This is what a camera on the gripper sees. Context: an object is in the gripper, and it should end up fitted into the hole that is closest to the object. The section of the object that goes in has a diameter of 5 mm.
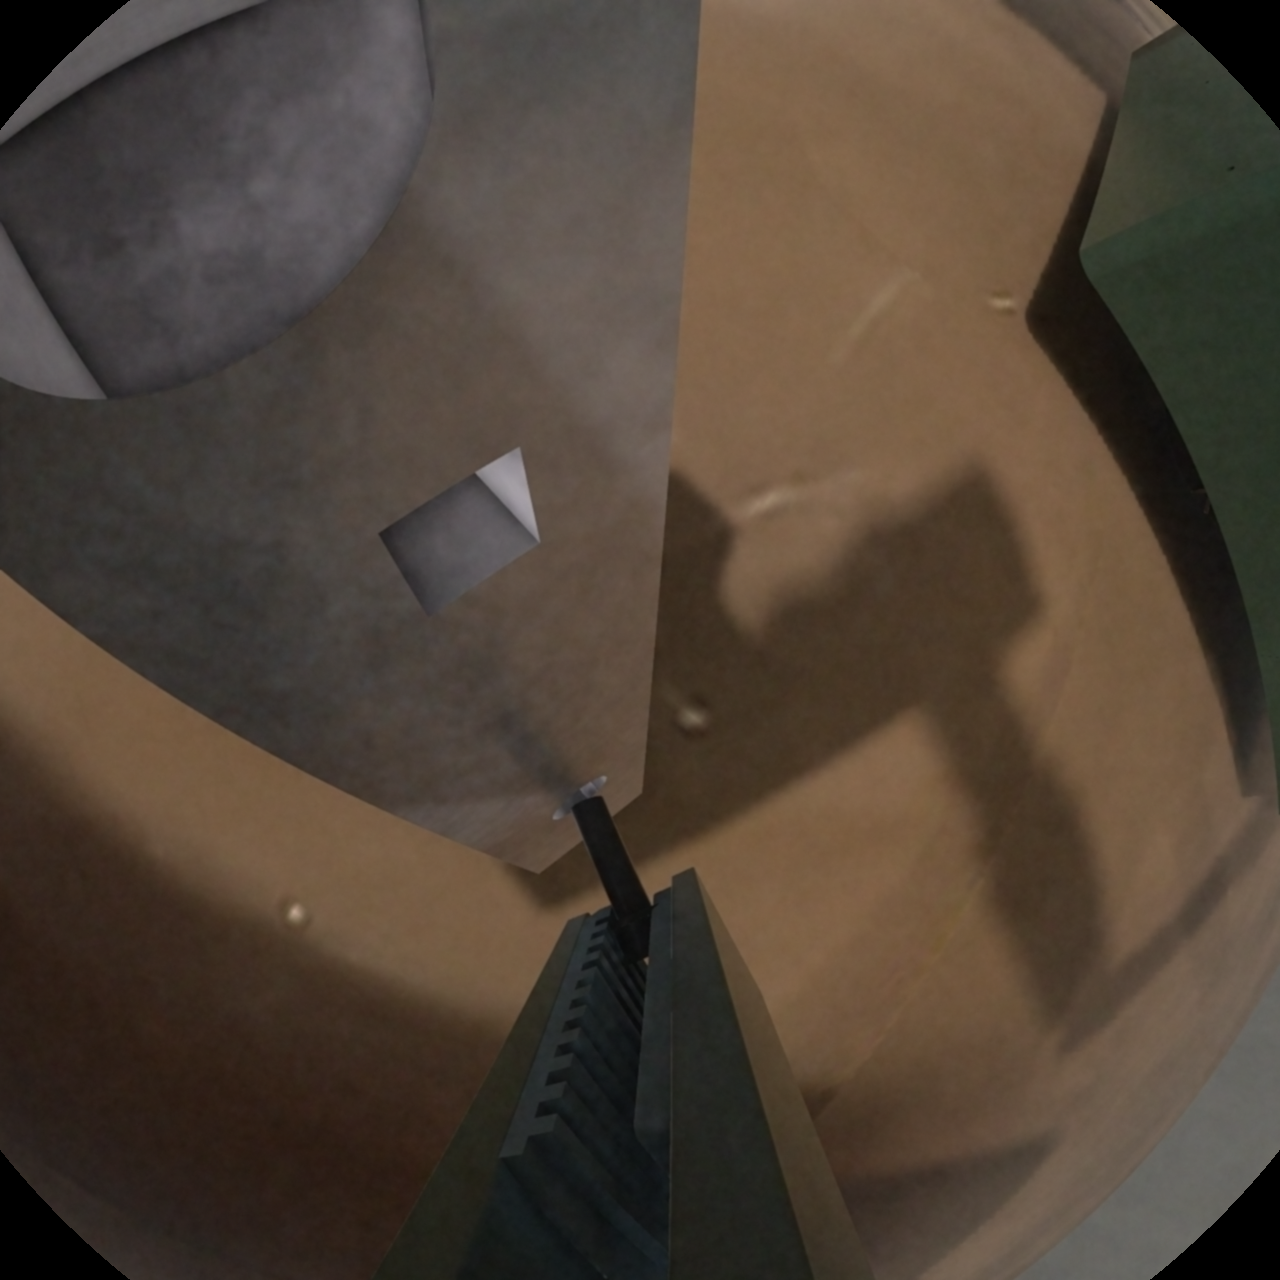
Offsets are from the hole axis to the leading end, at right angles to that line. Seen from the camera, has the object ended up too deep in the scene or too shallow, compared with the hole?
Too shallow
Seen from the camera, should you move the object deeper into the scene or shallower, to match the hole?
Deeper
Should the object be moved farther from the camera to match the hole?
Yes
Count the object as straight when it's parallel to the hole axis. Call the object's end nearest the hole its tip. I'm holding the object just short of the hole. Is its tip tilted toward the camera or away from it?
Away from the camera.
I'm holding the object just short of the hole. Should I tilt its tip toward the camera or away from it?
Toward the camera.
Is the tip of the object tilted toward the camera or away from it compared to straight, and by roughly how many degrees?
Away from the camera, 4°
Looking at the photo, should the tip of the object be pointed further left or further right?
It should be pointed further left.
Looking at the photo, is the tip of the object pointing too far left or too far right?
It's pointing too far right.
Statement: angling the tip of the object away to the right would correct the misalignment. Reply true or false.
false
